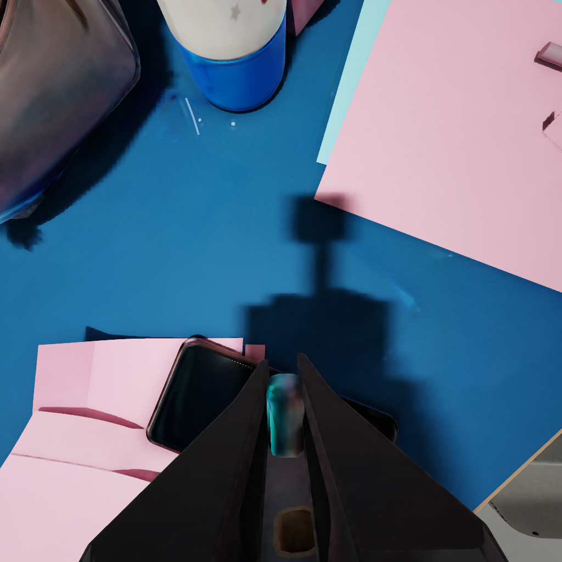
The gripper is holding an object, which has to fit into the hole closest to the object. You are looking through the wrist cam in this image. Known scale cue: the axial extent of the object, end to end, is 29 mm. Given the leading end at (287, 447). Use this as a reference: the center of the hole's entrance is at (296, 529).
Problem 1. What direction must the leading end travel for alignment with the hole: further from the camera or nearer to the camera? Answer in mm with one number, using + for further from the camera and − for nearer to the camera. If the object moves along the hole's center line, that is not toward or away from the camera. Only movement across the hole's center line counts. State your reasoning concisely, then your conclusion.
Leading end at (287, 447), hole at (296, 529)
Gap along the axis ≈ 32.0 mm
Pushed straight in, it lands at (297, 529)
Its miss has a component of 0.3 px nearer to the camera
Scale that way ≈ 2.52 px/mm
Offset = 0.3 / 2.52 = 0.1 mm
=> 0.1

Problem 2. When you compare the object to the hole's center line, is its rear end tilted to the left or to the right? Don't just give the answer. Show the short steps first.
Leading end at (287, 447)
20 mm back along its center line: (285, 399)
If it were straight, that would be at (280, 396)
The difference has a component of 4.5 px to the right
At about 2.51 px/mm, that's 4.5 / 2.51 = 1.8 mm
Its rear end leans asin(1.8 / 20) = 5° that way, so its leading end points to the left
=> Right

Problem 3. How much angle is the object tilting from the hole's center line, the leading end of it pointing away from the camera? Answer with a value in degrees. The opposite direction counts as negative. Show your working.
Leading end at (287, 447)
20 mm back along its center line: (285, 399)
If it were straight, that would be at (280, 396)
The difference has a component of 2.8 px nearer to the camera
At about 1.12 px/mm, that's 2.8 / 1.12 = 2.5 mm
Its rear end leans asin(2.5 / 20) = 7° that way, so its leading end points further from the camera
=> 7

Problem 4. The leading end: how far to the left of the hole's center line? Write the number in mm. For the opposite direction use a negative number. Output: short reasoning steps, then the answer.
Leading end at (287, 447), hole at (296, 529)
Gap along the axis ≈ 32.0 mm
Pushed straight in, it lands at (297, 529)
Its miss has a component of 0.4 px to the right
Scale that way ≈ 2.54 px/mm
Offset = 0.4 / 2.54 = 0.2 mm
=> -0.2

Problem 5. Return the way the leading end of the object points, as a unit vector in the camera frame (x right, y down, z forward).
[0.03, 1.00, 0.08]

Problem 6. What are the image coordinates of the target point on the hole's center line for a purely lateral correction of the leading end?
(286, 447)
